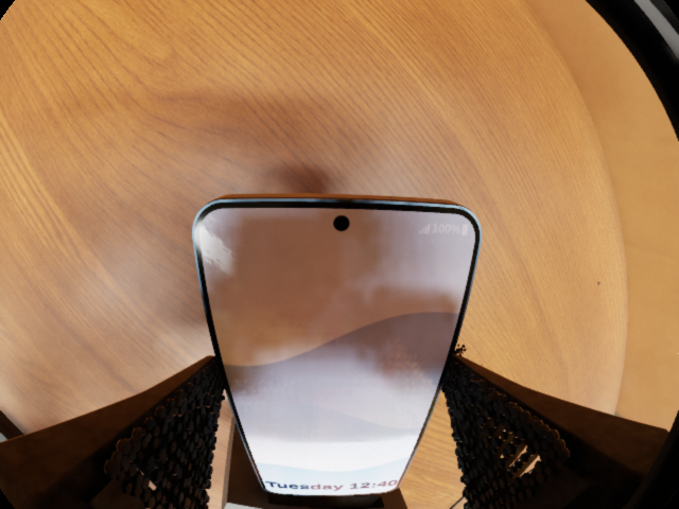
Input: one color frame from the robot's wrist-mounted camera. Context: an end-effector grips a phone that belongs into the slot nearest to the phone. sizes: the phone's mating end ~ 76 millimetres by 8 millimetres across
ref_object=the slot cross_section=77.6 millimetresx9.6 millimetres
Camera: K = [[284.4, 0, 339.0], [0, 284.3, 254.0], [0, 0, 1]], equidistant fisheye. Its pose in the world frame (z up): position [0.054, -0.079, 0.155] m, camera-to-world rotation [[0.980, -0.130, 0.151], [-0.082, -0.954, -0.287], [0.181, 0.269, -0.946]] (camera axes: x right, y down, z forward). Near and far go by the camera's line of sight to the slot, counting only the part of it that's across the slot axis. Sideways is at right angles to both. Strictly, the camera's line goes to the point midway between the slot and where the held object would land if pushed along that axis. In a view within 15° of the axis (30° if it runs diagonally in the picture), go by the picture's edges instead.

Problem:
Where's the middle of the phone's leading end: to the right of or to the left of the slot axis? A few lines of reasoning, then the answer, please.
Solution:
Leading end at [330, 490], slot at [329, 502]
Gap along the axis ≈ 15.1 mm
Pushed straight in, it lands at [320, 500]
Its miss has a component of 7.4 px left
Scale that way ≈ 1.58 px/mm
Offset = 7.4 / 1.58 = 4.7 mm
So: left
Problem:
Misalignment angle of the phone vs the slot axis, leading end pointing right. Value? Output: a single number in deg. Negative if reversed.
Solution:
13
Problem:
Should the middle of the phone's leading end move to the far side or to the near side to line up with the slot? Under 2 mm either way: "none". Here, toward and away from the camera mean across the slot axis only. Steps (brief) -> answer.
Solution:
Leading end at [330, 490], slot at [329, 502]
Gap along the axis ≈ 15.1 mm
Pushed straight in, it lands at [320, 500]
Its miss has a component of 4.6 px to the near side
Scale that way ≈ 1.25 px/mm
Offset = 4.6 / 1.25 = 3.7 mm
So: far side
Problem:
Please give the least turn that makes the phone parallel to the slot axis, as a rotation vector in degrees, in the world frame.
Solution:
[-4, 2, -24]
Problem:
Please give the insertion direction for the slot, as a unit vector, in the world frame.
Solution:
[-0.50, -0.87, 0.00]
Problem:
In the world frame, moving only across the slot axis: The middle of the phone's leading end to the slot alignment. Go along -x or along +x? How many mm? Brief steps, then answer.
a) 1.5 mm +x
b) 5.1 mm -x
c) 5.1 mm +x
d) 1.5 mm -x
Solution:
Move right ≈ 4.7 mm, along [0.61, -0.35, 0.71]
Move to the far side ≈ 3.7 mm, along [0.61, -0.35, -0.71]
x: 4.7 × 0.61 + 3.7 × 0.61 = 5.1 mm
So: c
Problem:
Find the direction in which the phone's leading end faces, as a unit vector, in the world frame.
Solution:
[-0.10, -0.99, -0.08]
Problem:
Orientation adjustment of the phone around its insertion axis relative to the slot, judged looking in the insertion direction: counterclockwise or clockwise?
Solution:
counterclockwise
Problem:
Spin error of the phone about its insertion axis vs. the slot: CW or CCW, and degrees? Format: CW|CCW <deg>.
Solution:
CW 7
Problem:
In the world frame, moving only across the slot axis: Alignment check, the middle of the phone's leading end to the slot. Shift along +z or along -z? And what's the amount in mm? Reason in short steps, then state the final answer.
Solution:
Move right ≈ 4.7 mm, along [0.61, -0.35, 0.71]
Move to the far side ≈ 3.7 mm, along [0.61, -0.35, -0.71]
z: 4.7 × 0.71 + 3.7 × -0.71 = 0.7 mm
So: +z, 0.7 mm
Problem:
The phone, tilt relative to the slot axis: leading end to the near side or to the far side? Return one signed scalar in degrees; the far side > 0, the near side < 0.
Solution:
20
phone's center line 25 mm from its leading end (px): [331, 473]
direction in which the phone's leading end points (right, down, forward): [-0.04, 0.94, 0.35]
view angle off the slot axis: 36 degrees
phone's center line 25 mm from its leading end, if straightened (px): [349, 469]
